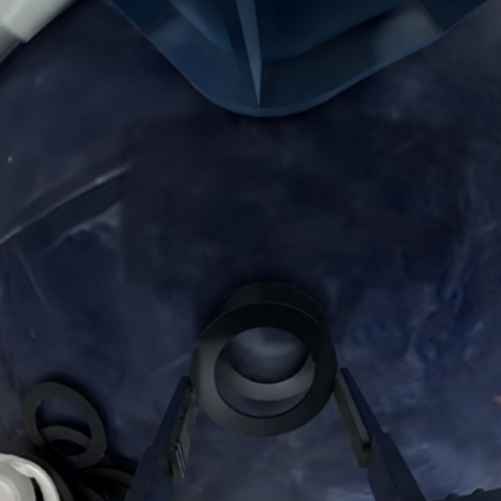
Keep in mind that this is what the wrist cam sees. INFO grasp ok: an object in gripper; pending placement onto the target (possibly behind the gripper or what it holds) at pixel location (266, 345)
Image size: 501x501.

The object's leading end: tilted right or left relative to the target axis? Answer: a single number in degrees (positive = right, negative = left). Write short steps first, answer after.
Leading end at [264, 373]
10 mm back along its center line: [265, 383]
If it were straight, that would be at [263, 384]
The difference has a component of 2.2 px right
At about 2.41 px/mm, that's 2.2 / 2.41 = 0.9 mm
Its tail end leans asin(0.9 / 10) = 5° that way, so its leading end points left
Answer: -5
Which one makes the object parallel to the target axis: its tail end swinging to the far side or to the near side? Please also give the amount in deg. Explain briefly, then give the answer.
Leading end at [264, 373]
10 mm back along its center line: [265, 383]
If it were straight, that would be at [263, 384]
The difference has a component of 0.5 px to the near side
At about 2.12 px/mm, that's 0.5 / 2.12 = 0.2 mm
Its tail end leans asin(0.2 / 10) = 1° that way, so its leading end points to the far side
Answer: 1 degree to the far side
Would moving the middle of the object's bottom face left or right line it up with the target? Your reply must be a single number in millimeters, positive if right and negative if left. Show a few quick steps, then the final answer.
Leading end at [264, 373], target at [266, 345]
Gap along the axis ≈ 27.6 mm
Pushed straight on, it lands at [266, 348]
Its miss has a component of 0.4 px left
Scale that way ≈ 1.98 px/mm
Offset = 0.4 / 1.98 = 0.2 mm
Answer: 0.2
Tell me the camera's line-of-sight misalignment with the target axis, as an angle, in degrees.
22
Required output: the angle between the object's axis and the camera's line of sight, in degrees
26
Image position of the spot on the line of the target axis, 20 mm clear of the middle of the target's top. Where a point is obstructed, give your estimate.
[265, 362]
